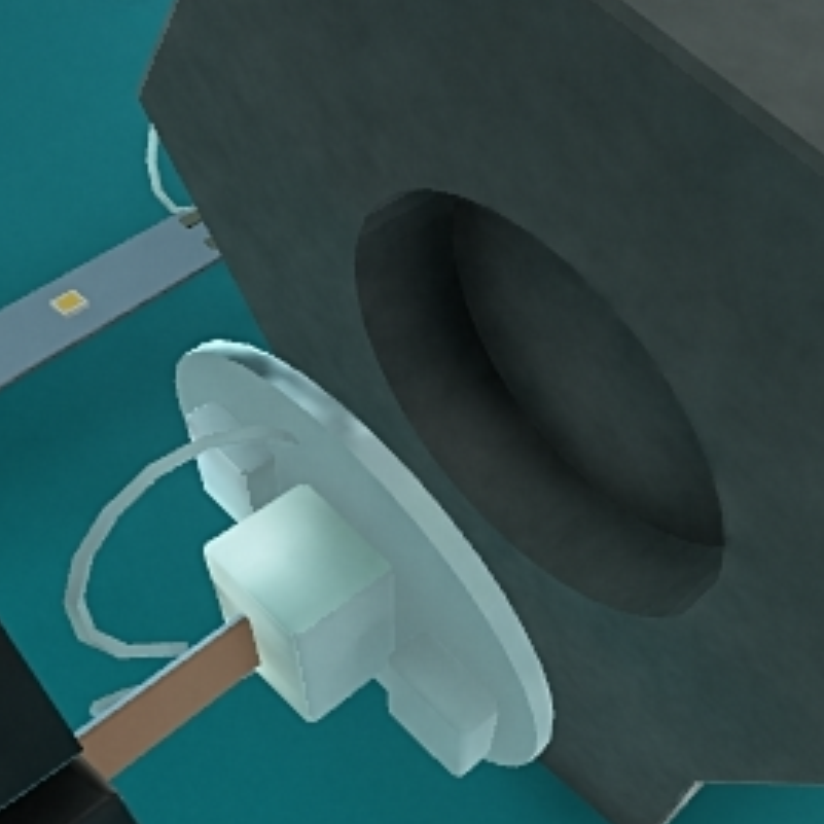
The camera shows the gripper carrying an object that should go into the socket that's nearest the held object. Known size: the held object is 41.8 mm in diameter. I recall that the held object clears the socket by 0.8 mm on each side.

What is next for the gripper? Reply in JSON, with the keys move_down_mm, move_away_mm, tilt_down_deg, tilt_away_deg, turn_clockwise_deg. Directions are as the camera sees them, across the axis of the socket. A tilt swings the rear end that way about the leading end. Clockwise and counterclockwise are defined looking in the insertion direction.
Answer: {"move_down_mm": -1.5, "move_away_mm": -4.2, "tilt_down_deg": 1, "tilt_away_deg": -3, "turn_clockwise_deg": 0}

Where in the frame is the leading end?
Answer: (377, 560)

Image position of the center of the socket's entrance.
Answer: (532, 425)

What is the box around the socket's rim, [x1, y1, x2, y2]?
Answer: [355, 188, 722, 616]

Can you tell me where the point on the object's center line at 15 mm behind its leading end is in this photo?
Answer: (215, 675)

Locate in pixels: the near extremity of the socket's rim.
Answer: (641, 343)

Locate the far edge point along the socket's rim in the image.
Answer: (453, 484)

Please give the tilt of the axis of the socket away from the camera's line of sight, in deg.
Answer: 63 deg

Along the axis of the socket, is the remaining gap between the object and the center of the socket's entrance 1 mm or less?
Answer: no

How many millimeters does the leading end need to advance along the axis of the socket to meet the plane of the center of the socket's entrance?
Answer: 17.0 mm

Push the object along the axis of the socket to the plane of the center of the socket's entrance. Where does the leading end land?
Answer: (525, 451)
